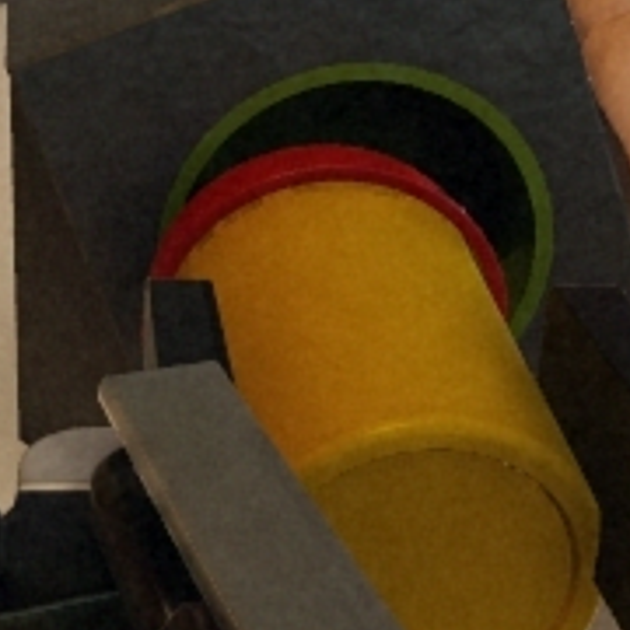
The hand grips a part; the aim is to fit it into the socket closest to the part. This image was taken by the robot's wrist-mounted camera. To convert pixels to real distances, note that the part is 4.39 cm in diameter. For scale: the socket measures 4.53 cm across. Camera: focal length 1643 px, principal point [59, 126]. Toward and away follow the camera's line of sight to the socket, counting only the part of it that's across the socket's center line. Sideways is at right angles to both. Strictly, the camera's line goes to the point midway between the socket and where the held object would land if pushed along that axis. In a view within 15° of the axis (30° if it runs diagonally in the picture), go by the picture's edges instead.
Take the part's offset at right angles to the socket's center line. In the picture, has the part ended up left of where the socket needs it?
Yes
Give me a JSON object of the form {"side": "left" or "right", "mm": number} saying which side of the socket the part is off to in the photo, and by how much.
{"side": "left", "mm": 7}
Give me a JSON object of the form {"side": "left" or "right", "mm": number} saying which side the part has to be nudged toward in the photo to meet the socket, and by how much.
{"side": "right", "mm": 7}
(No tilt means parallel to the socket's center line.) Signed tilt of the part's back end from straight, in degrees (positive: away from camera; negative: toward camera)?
+4°
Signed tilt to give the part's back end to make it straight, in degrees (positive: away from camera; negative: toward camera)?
-4°
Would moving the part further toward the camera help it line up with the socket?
Yes
